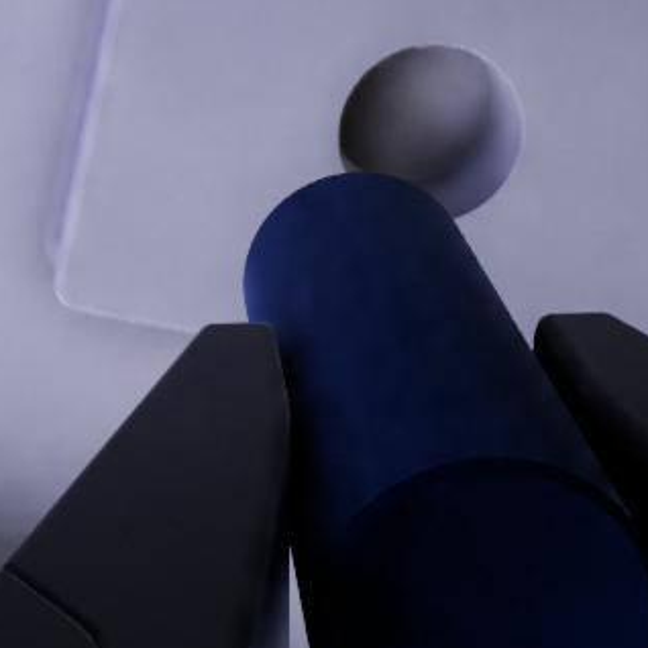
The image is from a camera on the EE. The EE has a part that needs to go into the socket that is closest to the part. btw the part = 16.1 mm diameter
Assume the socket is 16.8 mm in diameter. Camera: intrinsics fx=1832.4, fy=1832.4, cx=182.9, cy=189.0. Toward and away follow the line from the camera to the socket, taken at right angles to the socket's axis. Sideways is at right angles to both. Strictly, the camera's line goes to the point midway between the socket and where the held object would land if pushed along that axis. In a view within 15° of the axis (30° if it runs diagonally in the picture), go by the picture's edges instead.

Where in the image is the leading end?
[356, 279]

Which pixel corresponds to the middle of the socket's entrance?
[430, 134]

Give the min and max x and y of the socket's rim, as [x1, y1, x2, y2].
[340, 45, 521, 221]

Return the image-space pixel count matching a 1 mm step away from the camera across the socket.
10.4

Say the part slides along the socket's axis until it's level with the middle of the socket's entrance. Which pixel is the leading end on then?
[300, 137]

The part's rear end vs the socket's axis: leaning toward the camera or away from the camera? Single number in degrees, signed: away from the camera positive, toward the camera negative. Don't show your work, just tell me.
-1

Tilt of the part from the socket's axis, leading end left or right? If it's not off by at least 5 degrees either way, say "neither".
neither

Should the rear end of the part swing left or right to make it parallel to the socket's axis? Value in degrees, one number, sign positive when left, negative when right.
0

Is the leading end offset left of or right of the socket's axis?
Left

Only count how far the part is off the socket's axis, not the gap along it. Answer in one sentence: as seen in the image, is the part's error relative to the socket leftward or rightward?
Its error is leftward.
